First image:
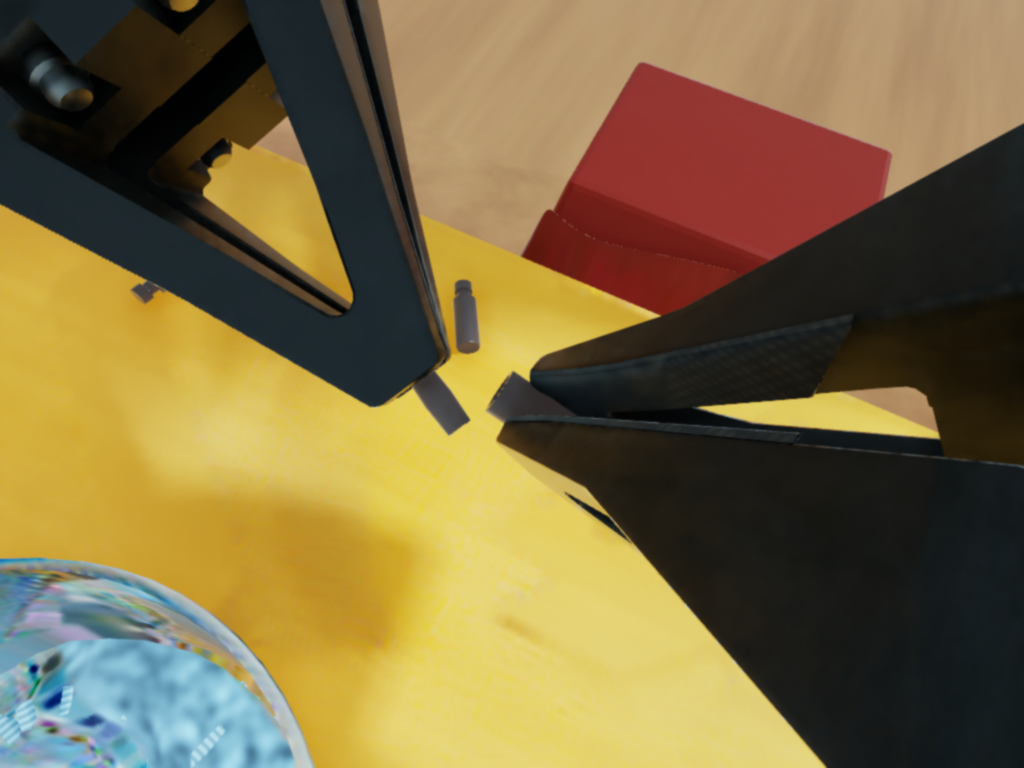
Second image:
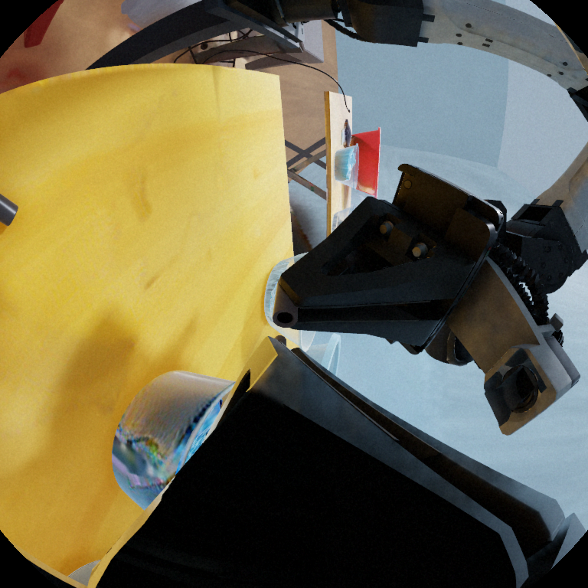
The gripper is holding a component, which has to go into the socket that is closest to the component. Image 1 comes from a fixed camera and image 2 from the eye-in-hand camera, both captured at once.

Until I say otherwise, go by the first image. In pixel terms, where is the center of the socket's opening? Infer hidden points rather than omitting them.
x=499, y=390
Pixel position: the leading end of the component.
x=459, y=428
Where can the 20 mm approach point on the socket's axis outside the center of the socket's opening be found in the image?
x=400, y=324
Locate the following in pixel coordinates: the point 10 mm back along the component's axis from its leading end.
x=424, y=380
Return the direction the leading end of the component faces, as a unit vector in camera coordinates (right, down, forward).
[0.60, 0.80, -0.05]
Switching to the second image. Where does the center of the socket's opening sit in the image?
x=284, y=319
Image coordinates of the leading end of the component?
x=280, y=340
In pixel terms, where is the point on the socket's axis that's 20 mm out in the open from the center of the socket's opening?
x=280, y=367
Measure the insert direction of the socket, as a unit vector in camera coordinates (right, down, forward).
[0.04, -0.63, 0.78]
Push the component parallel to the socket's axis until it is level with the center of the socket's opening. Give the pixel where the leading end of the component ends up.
x=280, y=336
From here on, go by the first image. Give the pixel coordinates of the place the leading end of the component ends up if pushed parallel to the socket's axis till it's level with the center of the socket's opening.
x=470, y=435
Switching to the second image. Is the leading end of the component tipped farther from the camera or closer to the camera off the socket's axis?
farther
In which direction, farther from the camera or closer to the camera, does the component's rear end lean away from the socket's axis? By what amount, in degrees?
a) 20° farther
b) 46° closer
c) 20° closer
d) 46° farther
c
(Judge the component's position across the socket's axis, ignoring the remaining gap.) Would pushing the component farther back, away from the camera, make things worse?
Yes
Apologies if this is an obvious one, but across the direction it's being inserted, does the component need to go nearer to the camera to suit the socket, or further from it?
nearer
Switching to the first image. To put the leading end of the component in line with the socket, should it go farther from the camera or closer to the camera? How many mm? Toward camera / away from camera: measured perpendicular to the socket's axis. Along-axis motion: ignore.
farther, 1.7 mm
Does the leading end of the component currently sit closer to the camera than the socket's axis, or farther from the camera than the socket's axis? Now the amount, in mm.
closer, 1.7 mm
